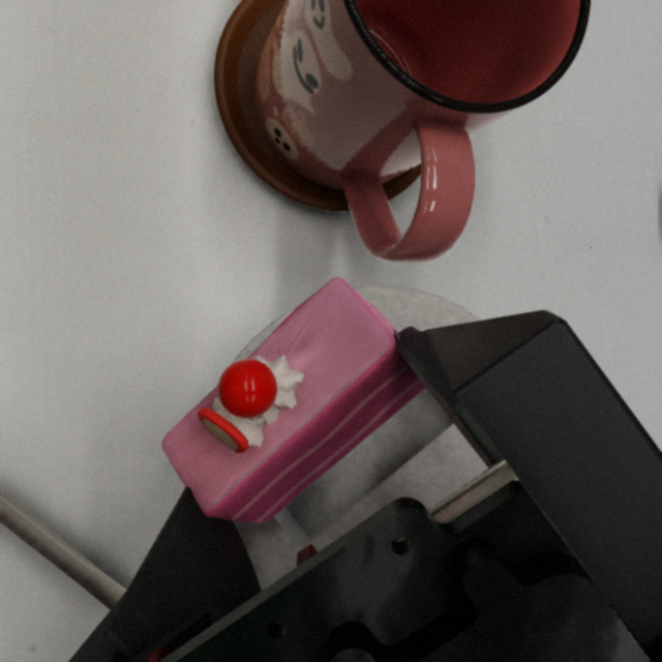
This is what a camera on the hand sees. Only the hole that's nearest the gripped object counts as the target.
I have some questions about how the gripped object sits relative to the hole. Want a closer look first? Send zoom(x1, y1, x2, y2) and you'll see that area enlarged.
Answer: zoom(220, 210, 610, 600)
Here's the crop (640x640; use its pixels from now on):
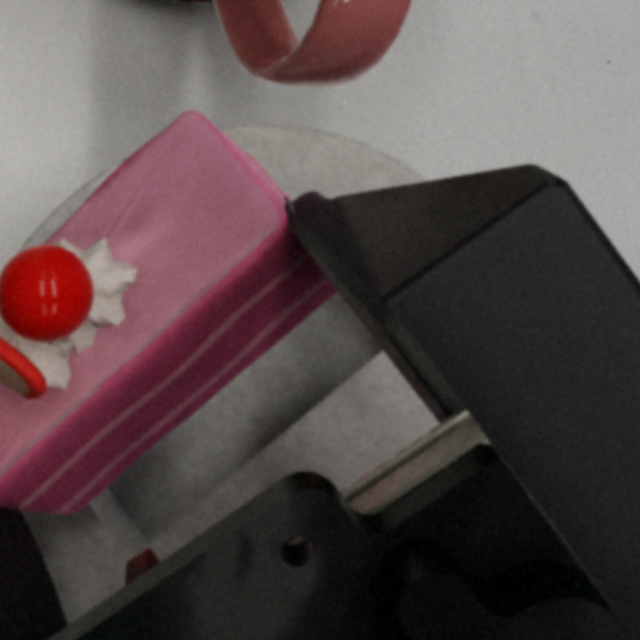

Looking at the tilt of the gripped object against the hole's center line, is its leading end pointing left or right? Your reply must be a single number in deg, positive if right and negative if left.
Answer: 4

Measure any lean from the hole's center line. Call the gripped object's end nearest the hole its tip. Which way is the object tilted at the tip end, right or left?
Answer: Right

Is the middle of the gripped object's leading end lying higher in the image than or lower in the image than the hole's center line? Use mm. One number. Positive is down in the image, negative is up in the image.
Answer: -1.9

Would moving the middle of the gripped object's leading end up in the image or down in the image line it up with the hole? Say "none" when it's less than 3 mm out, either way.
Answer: none

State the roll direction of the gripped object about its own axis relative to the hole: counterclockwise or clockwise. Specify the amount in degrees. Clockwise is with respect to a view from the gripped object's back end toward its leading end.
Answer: 2° clockwise

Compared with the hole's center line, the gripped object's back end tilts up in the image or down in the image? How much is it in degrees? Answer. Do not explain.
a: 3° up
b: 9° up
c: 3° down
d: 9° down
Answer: d

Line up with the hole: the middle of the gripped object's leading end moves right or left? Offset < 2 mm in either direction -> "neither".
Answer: right

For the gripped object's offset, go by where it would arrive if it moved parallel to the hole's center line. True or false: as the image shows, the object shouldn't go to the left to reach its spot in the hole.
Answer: True
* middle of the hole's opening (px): (220, 389)
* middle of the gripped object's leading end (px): (164, 343)
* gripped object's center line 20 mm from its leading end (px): (115, 326)
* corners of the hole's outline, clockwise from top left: (49, 447), (305, 224), (406, 329), (131, 569)
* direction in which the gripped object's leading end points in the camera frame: [0.38, 0.25, 0.89]
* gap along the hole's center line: 26.2 mm
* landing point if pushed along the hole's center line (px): (208, 381)
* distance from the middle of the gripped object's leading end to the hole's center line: 3.2 mm
